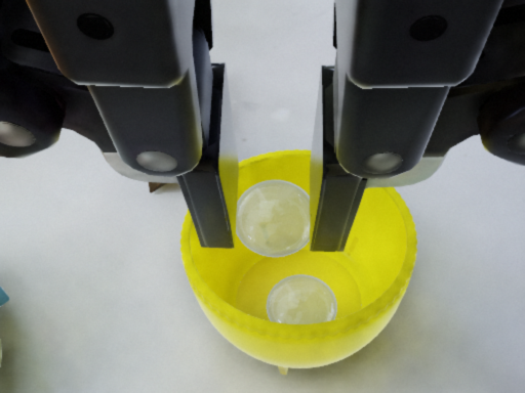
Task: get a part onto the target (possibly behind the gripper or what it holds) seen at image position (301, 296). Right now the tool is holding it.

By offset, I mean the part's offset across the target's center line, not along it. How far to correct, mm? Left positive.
-5.9 mm
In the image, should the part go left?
No
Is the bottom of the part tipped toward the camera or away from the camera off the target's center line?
Away
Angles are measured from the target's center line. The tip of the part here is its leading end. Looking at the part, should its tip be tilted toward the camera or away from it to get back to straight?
toward
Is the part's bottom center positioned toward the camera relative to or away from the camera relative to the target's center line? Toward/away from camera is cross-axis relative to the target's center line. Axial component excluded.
Toward
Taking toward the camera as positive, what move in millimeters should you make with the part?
-1.9 mm
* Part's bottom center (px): (275, 223)
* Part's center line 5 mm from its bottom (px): (275, 210)
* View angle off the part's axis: 37°
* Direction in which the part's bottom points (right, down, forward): [0.03, 0.64, 0.77]
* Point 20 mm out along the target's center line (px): (301, 253)
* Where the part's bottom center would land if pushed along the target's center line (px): (280, 302)
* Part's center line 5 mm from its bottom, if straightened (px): (274, 209)
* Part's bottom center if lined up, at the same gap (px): (301, 216)
